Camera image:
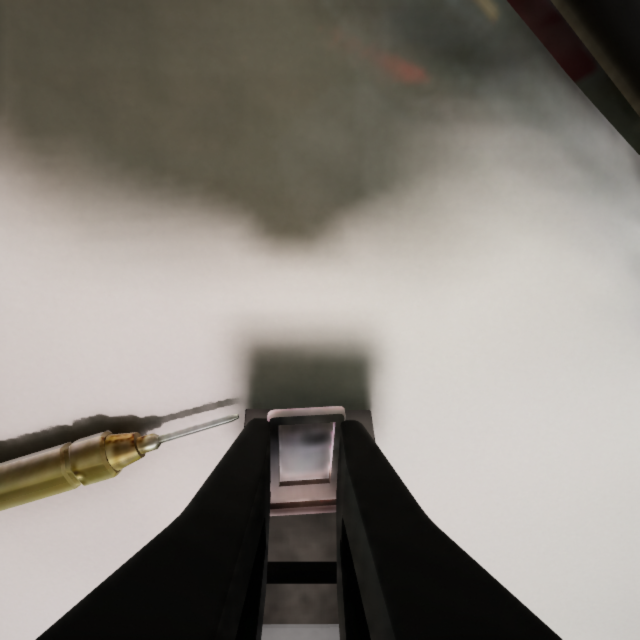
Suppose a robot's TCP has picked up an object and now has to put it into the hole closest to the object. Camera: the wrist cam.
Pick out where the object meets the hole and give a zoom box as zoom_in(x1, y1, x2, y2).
zoom_in(140, 330, 450, 640)
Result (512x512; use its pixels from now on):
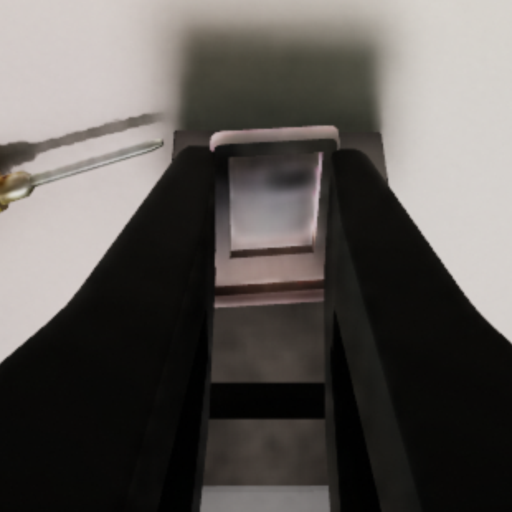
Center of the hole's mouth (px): [284, 400]
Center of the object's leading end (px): [269, 296]
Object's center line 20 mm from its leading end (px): [262, 142]
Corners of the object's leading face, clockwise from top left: [192, 291], [345, 281], [348, 300], [192, 311]
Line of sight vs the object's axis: 42°
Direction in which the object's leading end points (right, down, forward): [0.02, 0.83, 0.55]
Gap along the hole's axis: 19 mm
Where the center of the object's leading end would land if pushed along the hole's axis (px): [264, 422]
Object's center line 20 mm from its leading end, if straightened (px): [275, 138]
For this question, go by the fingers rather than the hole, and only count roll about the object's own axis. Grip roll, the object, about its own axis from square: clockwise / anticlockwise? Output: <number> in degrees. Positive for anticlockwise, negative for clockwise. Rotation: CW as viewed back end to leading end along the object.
4
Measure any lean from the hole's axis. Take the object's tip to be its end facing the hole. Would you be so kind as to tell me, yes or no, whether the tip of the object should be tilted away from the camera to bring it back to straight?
No
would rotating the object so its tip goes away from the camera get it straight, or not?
no
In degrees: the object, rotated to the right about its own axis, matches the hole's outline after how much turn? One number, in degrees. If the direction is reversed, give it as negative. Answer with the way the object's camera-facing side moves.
-2
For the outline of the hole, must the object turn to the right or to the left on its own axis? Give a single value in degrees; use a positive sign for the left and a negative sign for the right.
2
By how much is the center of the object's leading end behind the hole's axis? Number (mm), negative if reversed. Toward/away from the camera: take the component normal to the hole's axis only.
-3
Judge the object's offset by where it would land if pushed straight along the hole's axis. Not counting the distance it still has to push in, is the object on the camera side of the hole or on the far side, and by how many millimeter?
On the camera side, 3 mm.
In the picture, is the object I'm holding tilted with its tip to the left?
No
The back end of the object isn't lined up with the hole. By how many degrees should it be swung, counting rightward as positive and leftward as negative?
+3°
